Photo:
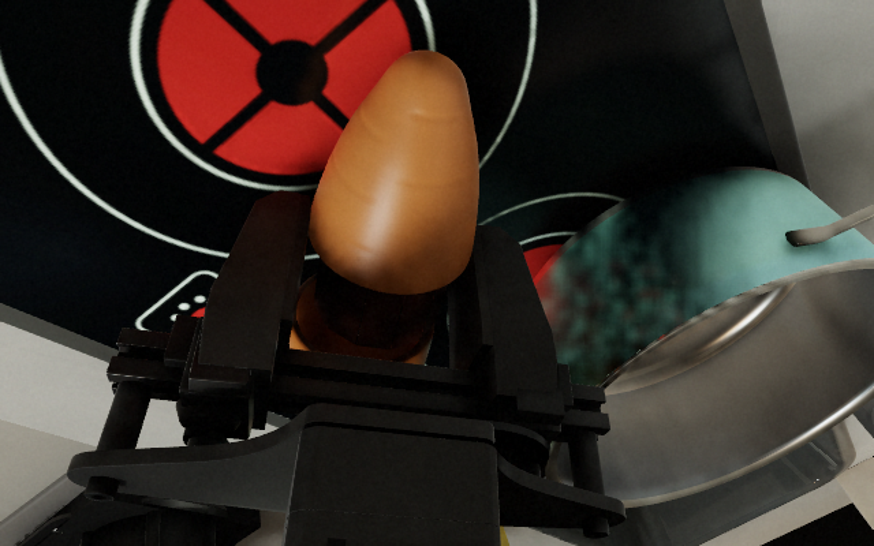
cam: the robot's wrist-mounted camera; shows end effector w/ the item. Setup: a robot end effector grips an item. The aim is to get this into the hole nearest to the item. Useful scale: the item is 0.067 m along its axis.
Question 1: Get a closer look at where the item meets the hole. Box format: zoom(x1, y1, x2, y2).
zoom(110, 0, 630, 520)
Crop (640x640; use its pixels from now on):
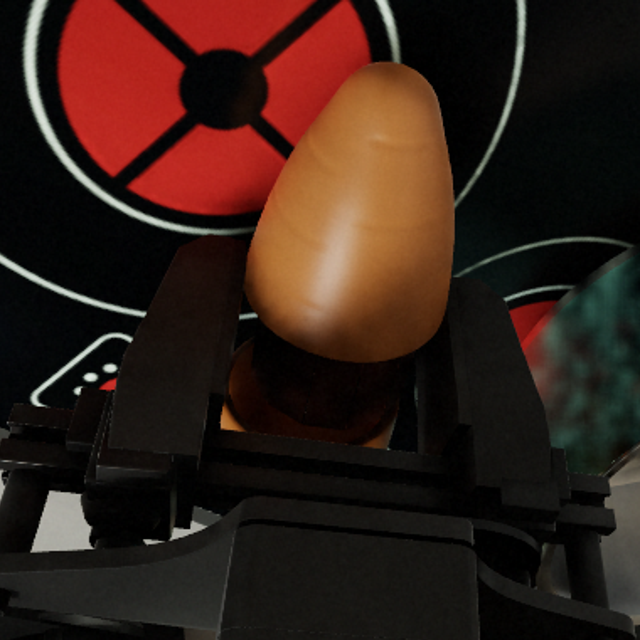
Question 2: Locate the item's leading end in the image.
x=327, y=370
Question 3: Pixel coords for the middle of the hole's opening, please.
x=311, y=384
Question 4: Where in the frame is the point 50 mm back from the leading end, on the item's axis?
x=377, y=164
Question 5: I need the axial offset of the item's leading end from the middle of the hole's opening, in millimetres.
2.8 mm
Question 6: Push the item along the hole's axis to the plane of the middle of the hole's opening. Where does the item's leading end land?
x=326, y=379
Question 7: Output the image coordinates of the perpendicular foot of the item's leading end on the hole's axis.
x=312, y=374
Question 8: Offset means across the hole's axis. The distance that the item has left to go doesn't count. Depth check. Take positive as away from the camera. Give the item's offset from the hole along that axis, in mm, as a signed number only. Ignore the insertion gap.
+1.8
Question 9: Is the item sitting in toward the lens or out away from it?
out
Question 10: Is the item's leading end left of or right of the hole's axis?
Right
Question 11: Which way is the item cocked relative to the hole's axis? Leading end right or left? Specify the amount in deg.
Left, 4.9 degrees
